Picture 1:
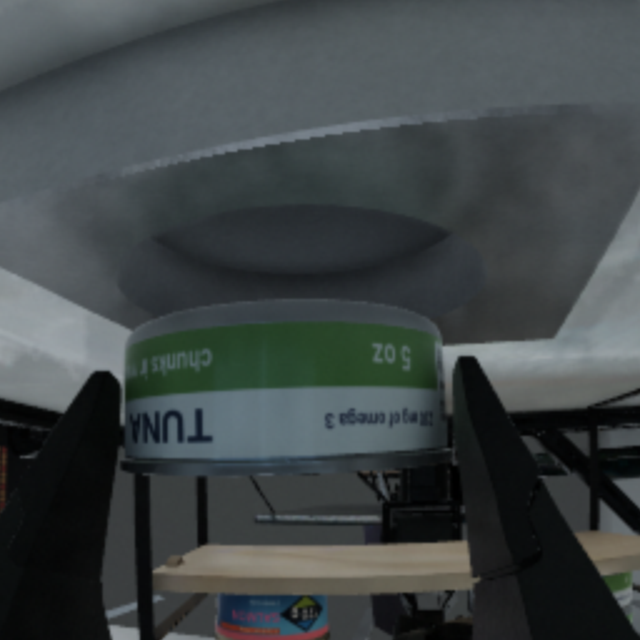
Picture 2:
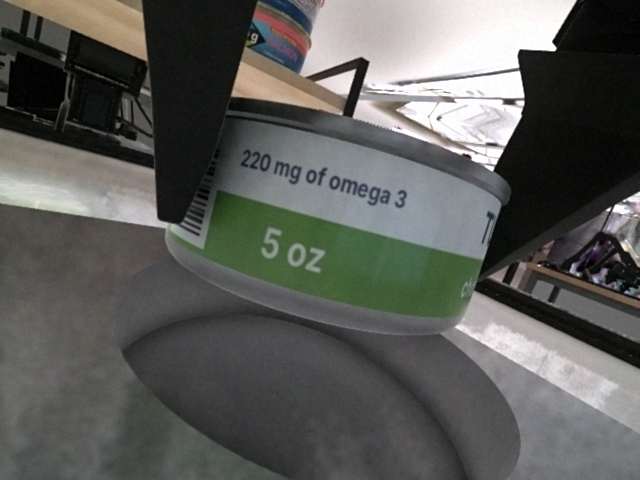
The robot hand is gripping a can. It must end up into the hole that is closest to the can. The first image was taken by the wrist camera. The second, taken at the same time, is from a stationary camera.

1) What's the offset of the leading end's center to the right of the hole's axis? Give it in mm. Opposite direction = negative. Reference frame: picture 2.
-6.2
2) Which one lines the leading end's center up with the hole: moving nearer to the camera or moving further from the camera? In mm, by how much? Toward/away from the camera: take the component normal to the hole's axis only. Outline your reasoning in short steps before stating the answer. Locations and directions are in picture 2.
Picture 2: leading end at (313, 276), hole at (322, 323)
Picture 1: leading end at (282, 333), hole at (301, 290)
Let g be the gap along the axis, d the offset away from picture 2's camera, and s the offset to the right in picture 2
s ≈ -6.2 mm
In picture 2 it looks 12.0 mm out along the axis: 0.92 g + 0.38 d + 0.02 s = 12.0
In picture 1 it looks -5.3 mm across the axis (right is positive): -0.52 d - 0.86 s = -5.3
Solving: g = 4.7 mm, d = 20.4 mm
So: 20.4 mm nearer
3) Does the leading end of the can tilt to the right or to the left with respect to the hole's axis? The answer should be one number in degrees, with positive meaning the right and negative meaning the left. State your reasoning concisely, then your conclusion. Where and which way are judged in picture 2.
Leading end at (313, 276)
30 mm back along its center line: (340, 177)
If it were straight, that would be at (347, 178)
The difference has a component of 7.0 px to the left
At about 3.51 px/mm, that's 7.0 / 3.51 = 2.0 mm
Its rear end leans asin(2.0 / 30) = 4° that way, so its leading end points to the right
So: +4
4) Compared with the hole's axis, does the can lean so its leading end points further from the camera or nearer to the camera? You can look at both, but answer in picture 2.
Nearer
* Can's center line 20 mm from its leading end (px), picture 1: (284, 408)
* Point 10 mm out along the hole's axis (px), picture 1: (302, 331)
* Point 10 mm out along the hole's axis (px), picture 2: (336, 285)
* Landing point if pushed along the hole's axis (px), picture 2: (308, 290)
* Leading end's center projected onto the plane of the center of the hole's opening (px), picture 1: (282, 316)
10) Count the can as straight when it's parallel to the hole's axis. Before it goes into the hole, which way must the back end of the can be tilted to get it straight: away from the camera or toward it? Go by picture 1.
The back end must be tilted 5° toward the camera.
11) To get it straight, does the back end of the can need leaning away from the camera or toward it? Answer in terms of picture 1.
Toward the camera
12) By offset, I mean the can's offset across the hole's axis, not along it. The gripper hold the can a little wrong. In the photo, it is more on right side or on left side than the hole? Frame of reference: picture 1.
Left side
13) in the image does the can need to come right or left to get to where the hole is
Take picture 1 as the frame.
right
